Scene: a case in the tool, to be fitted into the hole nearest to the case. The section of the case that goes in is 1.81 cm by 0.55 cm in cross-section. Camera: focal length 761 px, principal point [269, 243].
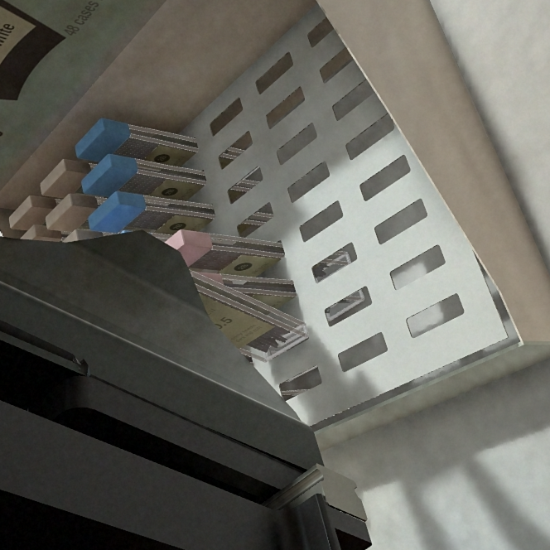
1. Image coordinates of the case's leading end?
[285, 343]

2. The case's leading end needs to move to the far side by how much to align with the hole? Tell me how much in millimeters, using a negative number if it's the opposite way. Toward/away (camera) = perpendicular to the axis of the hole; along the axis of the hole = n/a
2.3

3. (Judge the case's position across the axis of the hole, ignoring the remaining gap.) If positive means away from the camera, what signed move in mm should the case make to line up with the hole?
+2.3 mm

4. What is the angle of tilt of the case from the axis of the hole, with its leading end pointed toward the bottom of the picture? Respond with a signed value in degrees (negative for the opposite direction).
15

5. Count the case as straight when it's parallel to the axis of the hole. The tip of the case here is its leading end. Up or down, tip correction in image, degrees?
Up 15°

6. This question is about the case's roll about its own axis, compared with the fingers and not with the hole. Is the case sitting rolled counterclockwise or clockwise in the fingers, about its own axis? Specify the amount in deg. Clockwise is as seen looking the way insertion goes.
clockwise, 9°

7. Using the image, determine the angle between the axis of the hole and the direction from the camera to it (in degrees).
45°

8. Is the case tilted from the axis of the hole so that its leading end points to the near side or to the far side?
far side

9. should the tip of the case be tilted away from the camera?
no

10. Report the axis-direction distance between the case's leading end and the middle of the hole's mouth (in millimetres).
3.2 mm

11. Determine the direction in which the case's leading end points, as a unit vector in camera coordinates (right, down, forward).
[0.64, 0.35, 0.68]

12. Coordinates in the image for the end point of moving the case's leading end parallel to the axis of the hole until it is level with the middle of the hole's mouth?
[293, 343]

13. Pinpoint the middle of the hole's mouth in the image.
[287, 340]

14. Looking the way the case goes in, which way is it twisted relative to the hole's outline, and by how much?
Counterclockwise, 6°

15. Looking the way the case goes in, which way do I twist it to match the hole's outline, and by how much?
Clockwise, 6°

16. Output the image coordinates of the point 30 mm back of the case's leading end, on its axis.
[218, 315]
